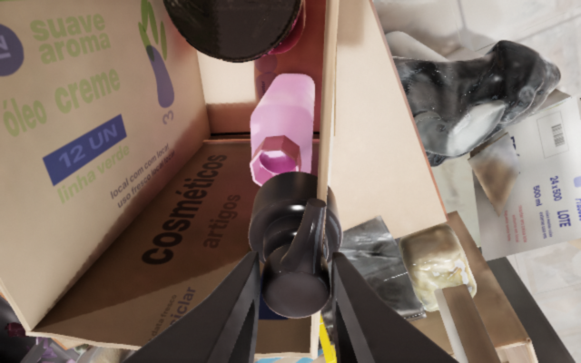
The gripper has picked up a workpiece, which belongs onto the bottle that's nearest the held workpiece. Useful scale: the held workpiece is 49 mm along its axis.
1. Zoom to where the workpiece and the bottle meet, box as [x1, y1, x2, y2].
[160, 43, 480, 363]
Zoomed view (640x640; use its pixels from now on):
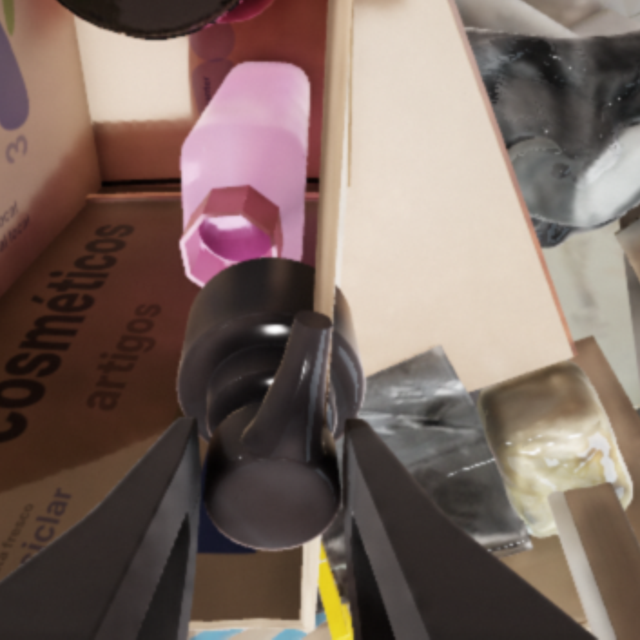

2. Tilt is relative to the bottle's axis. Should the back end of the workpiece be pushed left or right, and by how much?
Left, 4°

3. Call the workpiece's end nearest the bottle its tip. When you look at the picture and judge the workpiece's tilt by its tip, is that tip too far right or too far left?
The tip is too far left.

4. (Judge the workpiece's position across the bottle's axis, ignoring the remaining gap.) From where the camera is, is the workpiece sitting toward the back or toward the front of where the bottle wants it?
front

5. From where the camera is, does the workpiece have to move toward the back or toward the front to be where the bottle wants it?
back

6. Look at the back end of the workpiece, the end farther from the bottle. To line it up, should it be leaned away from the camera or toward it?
Away

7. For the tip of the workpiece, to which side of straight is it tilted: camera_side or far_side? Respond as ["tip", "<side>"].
["tip", "far_side"]

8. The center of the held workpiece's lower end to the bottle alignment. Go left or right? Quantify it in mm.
Left, 14 mm

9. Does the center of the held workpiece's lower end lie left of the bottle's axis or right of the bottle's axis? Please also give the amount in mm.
Right, 14 mm
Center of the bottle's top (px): [229, 256]
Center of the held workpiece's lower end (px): [270, 331]
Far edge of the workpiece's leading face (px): [255, 396]
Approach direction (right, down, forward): [0.09, -0.49, 0.87]
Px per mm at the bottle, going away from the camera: 3.0
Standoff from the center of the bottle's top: 54 mm
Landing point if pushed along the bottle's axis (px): [284, 223]
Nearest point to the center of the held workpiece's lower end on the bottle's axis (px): [198, 368]
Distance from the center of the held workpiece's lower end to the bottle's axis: 19 mm
